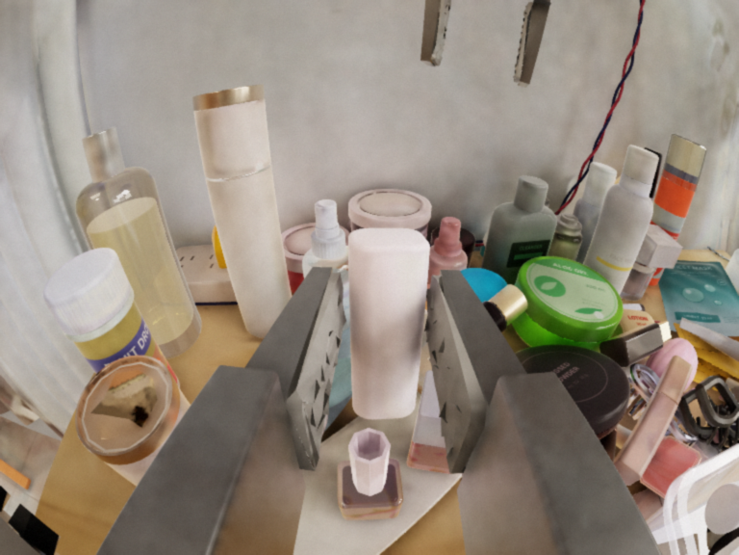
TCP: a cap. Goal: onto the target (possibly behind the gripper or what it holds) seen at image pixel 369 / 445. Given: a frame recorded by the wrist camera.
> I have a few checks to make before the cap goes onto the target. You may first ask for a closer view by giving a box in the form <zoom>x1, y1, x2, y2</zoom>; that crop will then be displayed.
<zoom>200, 210, 520, 530</zoom>
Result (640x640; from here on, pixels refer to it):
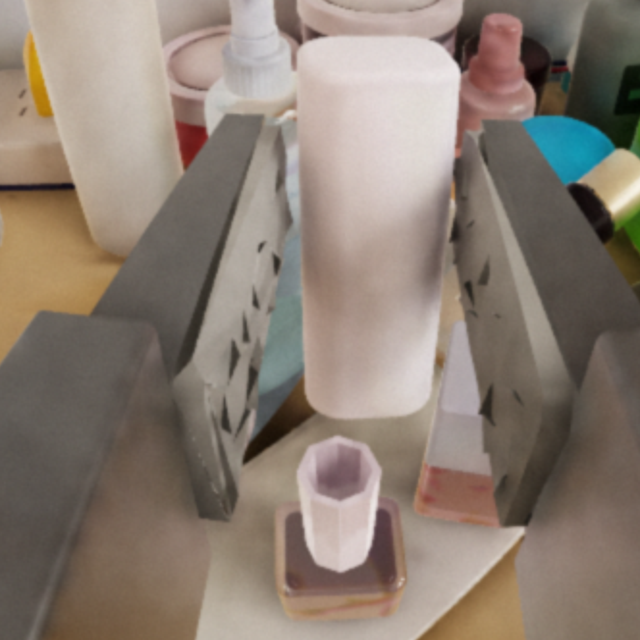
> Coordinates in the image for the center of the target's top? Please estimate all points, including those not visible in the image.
[339, 471]
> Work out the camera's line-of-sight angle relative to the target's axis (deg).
25 degrees
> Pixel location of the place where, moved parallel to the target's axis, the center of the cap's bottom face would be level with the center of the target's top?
[361, 473]
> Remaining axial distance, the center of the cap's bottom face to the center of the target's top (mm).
31.2 mm
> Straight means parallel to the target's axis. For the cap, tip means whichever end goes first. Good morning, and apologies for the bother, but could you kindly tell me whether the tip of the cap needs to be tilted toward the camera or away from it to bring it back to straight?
Away
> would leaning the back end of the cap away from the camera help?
no
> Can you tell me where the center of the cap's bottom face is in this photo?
[366, 376]
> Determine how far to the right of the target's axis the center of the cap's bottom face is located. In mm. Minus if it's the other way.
3.7
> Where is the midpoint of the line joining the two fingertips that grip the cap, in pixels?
[370, 186]
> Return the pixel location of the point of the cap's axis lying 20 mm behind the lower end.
[370, 249]
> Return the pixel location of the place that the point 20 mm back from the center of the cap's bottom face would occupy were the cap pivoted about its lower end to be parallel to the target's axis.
[370, 277]
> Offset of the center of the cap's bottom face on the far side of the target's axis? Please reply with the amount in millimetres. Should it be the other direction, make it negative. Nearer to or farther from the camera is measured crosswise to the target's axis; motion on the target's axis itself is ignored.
-0.3
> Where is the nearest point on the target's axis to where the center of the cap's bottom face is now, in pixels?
[337, 374]
